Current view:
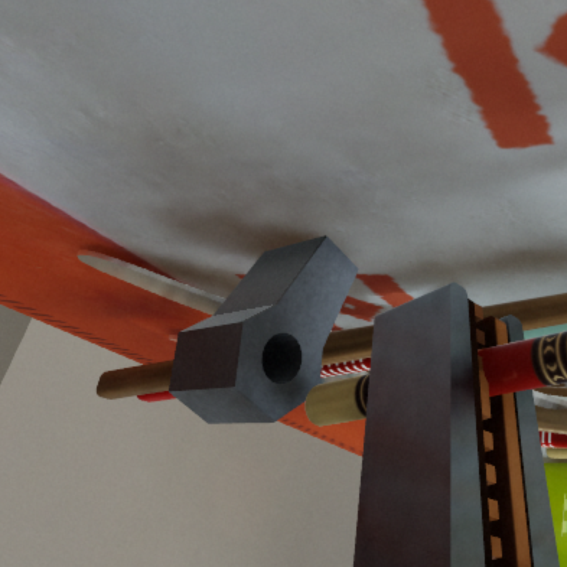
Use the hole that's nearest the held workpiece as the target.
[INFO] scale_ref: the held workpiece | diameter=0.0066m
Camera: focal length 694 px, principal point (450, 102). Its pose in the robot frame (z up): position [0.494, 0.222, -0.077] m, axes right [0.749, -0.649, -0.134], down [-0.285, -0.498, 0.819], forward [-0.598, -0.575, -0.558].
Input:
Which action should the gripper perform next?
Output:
Tilt the held workpiece's rear end 6 deg down in the image and 3 deg toward the camera, pivoting on its leading end. Shift the held workpiece 0.81 cm up in the image and 0.41 cm toward the camera. Then push it straight in.
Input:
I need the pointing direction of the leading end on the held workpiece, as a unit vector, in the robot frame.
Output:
[-0.99, 0.03, 0.11]
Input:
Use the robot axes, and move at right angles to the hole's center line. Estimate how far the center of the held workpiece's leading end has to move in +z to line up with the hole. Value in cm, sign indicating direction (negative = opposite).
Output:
-0.65
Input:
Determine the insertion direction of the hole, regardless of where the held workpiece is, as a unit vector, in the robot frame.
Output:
[-1.00, 0.00, 0.00]
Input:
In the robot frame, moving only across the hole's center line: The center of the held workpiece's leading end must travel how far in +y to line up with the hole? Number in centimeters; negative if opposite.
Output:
0.64
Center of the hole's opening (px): (282, 358)
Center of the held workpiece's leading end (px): (317, 405)
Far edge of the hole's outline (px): (302, 357)
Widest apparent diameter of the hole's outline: 51 px
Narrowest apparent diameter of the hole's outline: 40 px
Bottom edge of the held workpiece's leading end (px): (318, 427)
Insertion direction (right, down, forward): [-0.75, 0.28, 0.60]
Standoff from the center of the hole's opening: 0.45 cm
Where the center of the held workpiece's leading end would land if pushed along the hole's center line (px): (300, 406)
